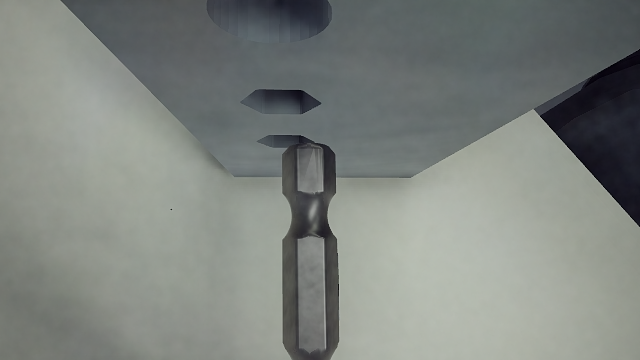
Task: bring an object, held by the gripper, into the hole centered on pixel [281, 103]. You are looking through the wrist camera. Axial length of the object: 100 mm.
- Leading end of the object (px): (308, 147)
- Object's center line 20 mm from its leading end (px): (310, 301)
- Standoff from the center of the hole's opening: 9 mm
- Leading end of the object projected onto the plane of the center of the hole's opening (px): (308, 80)
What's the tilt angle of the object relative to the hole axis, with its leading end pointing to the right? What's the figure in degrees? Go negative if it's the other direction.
-0.7
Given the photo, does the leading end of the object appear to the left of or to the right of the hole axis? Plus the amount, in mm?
Right, 4 mm
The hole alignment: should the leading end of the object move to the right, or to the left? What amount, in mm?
Left, 4 mm
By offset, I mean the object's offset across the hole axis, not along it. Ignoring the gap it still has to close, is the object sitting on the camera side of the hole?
Yes
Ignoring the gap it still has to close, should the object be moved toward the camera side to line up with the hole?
No
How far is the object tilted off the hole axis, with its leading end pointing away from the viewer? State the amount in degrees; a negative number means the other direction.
0.2
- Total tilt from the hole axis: 0.8°
